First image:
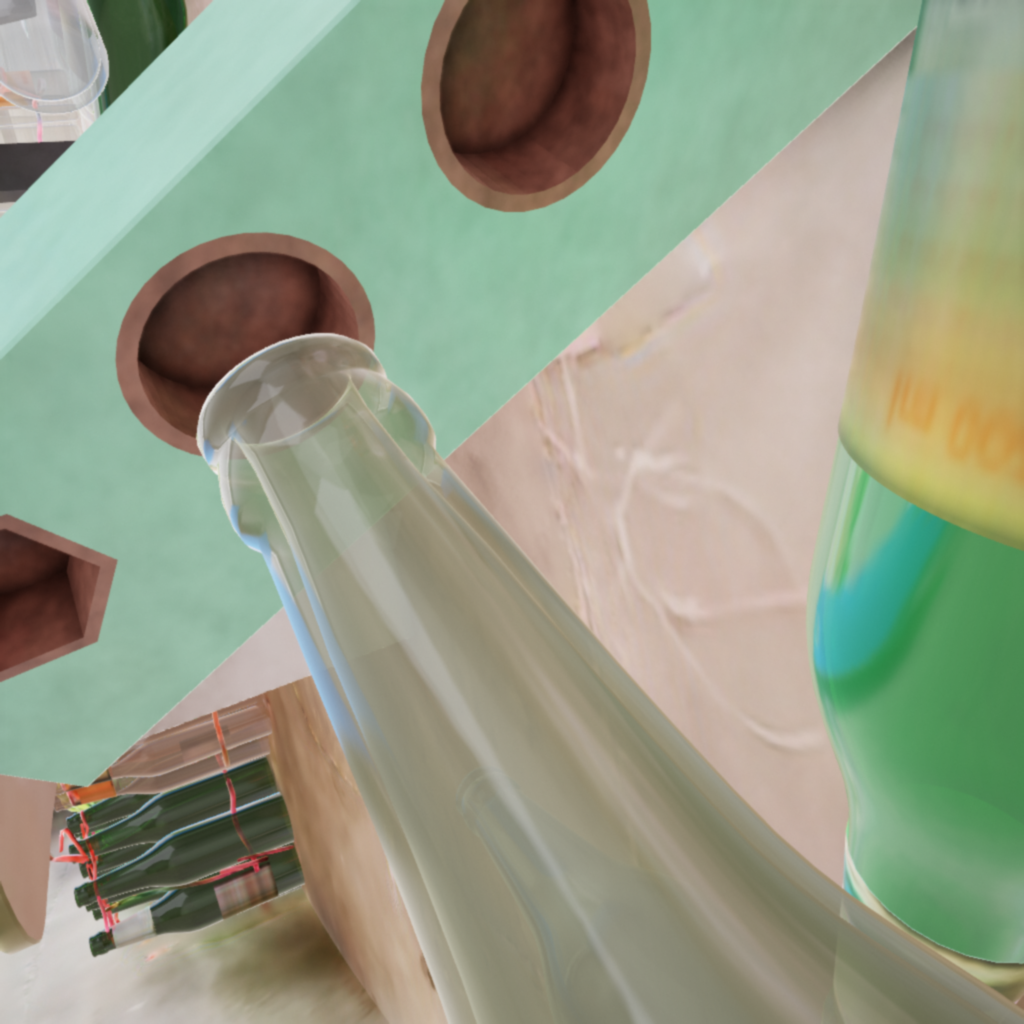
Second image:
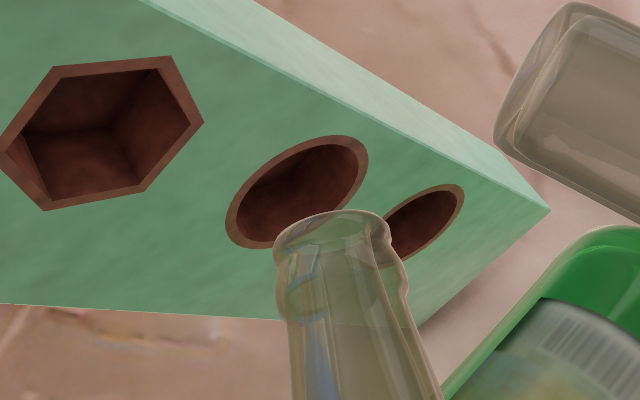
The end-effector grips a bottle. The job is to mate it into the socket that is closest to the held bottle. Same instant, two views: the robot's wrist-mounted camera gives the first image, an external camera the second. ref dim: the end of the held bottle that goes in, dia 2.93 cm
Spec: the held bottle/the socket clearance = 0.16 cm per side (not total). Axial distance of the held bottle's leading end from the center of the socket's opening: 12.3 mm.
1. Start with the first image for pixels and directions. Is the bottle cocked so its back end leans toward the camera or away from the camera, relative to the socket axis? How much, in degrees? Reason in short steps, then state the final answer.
If it were straight, the bottle would be seen about 38° from end-on
It's seen about 58° from end-on
Its back end leans 58 - 38 = 20° away from the camera, so its leading end points toward the camera
=> 20° away
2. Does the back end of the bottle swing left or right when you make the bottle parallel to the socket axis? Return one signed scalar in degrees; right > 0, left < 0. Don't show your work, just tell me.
-1
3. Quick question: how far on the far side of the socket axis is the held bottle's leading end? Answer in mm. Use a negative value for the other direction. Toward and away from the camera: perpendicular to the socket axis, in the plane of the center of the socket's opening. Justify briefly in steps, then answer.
The first image: leading end at x=285, y=396, socket at x=255, y=356
The second image: leading end at x=328, y=233, socket at x=299, y=195
Let g be the gap along the axis, d the offset away from the first image's camera, and s the offset to the right in the first image
s ≈ 0.7 mm
In the first image it looks 6.5 mm out along the axis: 0.58 g + 0.82 d = 6.5
In the second image it looks 10.9 mm out along the axis: 0.86 g + 0.04 d + 0.51 s = 10.9
Solving: g = 12.3 mm, d = -0.8 mm
=> -0.8
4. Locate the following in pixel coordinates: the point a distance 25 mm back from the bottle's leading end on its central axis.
x=374, y=539
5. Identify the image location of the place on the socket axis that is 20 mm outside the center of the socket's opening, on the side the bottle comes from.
x=301, y=433
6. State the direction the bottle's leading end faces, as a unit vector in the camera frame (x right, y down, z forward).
[-0.55, -0.79, 0.29]
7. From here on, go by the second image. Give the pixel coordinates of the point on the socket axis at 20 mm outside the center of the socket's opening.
x=342, y=260
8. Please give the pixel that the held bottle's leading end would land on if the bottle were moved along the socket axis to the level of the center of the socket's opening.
x=302, y=194
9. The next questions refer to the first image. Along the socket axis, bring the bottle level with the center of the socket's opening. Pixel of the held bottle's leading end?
x=257, y=350
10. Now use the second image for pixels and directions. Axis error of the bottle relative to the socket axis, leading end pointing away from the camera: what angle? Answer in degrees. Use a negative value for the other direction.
-2
